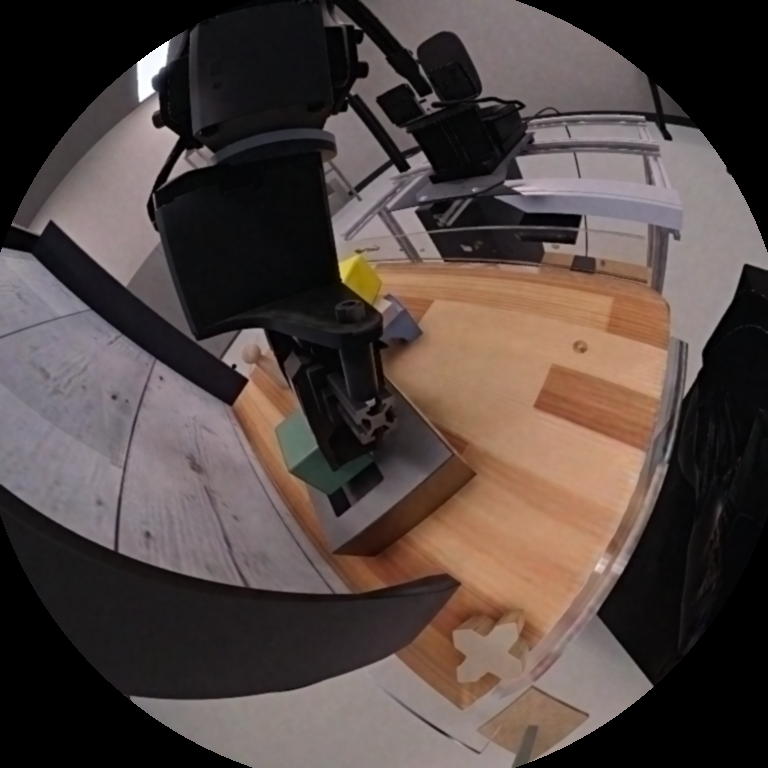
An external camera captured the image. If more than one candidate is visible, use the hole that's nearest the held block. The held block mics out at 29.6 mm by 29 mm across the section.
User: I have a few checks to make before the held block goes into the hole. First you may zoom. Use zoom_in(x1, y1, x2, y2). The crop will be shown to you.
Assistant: zoom_in(250, 350, 470, 570)
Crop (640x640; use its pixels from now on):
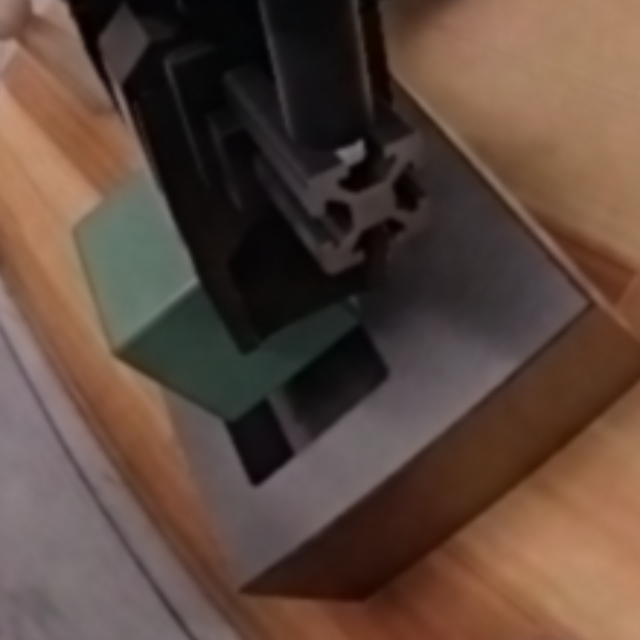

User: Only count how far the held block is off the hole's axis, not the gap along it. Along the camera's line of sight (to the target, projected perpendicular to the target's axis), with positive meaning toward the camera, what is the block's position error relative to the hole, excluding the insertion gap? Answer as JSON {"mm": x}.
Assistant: {"mm": -7}

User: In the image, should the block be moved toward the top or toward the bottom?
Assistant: Bottom

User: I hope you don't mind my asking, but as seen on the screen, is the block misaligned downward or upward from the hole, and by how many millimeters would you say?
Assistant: Upward, 6 mm

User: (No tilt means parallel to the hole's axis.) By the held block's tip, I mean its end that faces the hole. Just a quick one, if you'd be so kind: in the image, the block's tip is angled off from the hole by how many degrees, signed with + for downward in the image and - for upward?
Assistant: +8°

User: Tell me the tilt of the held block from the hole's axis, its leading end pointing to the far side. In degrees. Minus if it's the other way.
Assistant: 4

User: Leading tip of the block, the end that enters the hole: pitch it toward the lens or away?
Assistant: Toward the lens

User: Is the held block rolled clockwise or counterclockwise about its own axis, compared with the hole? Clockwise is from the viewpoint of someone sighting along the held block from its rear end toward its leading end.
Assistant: Counterclockwise

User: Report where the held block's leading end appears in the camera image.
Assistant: [264, 314]

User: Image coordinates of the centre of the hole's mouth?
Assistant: [282, 363]

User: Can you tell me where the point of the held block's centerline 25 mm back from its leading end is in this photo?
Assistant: [174, 243]

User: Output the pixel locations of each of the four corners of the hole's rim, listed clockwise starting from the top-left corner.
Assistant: [194, 351], [311, 242], [392, 374], [253, 490]

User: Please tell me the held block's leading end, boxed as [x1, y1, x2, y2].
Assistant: [175, 210, 370, 428]

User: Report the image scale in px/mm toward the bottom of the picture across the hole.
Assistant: 5.9

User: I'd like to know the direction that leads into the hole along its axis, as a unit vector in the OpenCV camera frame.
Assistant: [0.53, 0.50, 0.68]

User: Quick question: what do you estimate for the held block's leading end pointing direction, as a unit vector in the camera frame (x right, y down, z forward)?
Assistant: [0.43, 0.60, 0.68]

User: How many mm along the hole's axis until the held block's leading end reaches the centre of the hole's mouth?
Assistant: 2 mm

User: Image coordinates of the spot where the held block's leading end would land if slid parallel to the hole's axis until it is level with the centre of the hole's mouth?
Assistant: [272, 318]
